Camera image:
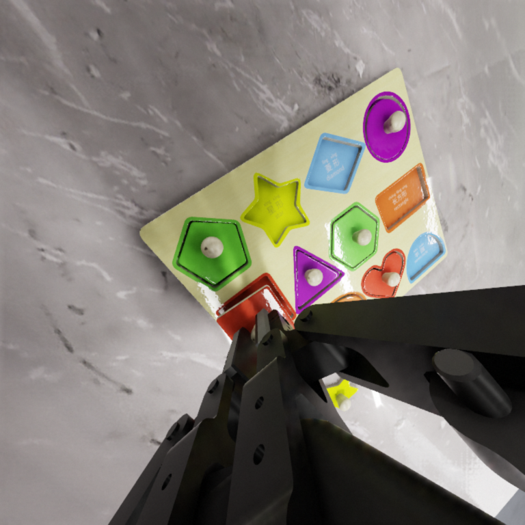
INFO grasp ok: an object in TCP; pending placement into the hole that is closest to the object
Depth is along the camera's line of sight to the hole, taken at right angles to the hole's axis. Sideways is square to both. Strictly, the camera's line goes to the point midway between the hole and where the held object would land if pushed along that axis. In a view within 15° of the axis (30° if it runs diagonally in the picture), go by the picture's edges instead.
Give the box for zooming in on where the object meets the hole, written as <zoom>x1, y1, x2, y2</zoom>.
<zoom>160, 230, 310, 380</zoom>
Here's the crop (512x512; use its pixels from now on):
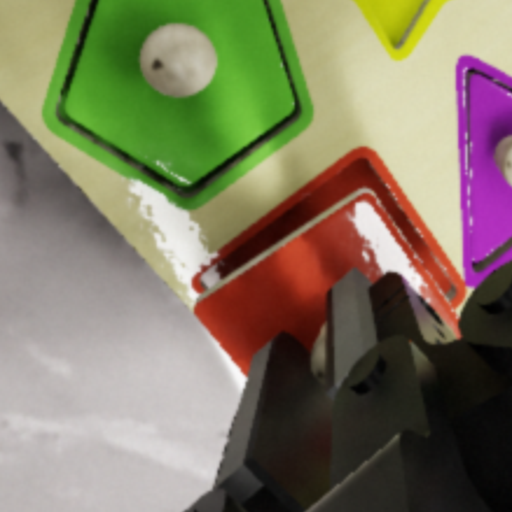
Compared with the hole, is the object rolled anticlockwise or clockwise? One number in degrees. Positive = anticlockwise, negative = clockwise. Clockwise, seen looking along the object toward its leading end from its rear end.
0
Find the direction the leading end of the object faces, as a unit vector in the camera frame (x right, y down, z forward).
[-0.11, -0.19, 0.98]
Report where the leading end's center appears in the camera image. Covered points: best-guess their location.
x=337, y=318
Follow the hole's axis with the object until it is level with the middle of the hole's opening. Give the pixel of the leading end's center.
x=323, y=293
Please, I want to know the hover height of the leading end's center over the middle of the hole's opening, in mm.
11.0 mm
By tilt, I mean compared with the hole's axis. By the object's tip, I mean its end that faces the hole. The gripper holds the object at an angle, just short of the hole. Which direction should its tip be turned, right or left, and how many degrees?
Left, 10 degrees
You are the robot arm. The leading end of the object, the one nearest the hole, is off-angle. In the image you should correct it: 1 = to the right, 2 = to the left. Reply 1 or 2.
2
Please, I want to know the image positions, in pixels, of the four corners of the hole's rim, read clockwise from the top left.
x=193, y=280, x=364, y=152, x=461, y=294, x=312, y=415
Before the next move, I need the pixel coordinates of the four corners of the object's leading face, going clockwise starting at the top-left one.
x=191, y=299, x=367, y=182, x=472, y=335, x=309, y=443
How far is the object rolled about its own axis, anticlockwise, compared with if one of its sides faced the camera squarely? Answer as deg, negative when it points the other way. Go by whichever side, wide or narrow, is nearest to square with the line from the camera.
25
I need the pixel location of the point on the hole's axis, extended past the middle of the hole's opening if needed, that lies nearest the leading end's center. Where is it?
x=352, y=311
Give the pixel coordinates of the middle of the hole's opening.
x=337, y=287
